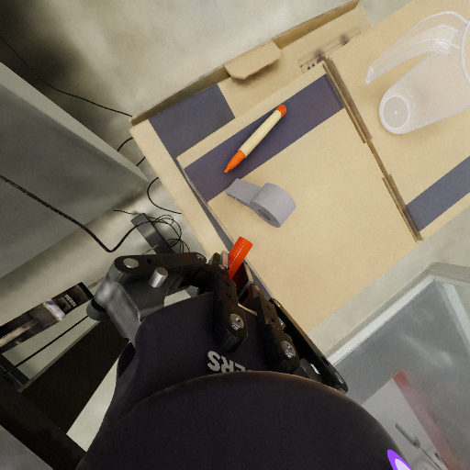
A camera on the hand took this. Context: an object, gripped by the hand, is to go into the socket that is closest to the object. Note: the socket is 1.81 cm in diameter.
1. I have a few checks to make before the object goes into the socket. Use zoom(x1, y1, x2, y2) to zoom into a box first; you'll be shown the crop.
zoom(210, 200, 310, 300)
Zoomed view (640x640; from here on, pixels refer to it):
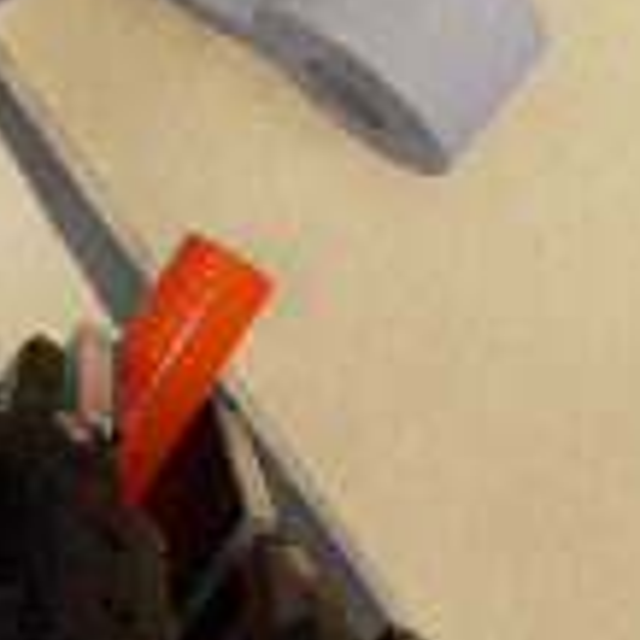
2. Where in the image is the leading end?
[231, 257]
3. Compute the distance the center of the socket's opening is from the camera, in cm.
17.2 cm
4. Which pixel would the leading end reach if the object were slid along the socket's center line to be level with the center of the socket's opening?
[361, 105]
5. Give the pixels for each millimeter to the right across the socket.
6.1
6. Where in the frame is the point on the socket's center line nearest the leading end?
[216, 245]
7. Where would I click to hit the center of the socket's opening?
[345, 95]
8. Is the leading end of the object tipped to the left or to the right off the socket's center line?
Left
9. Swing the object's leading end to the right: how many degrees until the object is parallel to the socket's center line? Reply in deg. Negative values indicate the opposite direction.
+8.7
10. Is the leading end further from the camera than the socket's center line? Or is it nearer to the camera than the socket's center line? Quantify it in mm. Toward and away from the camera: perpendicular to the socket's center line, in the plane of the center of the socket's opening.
Hard to tell from this view: somewhere between 16.0 mm nearer and 1.0 mm further. I'd look again from closer, or from another side.
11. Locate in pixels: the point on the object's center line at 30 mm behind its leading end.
[132, 416]
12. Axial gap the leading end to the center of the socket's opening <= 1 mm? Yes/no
No
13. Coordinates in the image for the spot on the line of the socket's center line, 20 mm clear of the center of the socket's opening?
[267, 186]
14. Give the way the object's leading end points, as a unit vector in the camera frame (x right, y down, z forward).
[0.53, -0.84, 0.09]
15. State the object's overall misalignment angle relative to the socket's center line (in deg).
9.0°
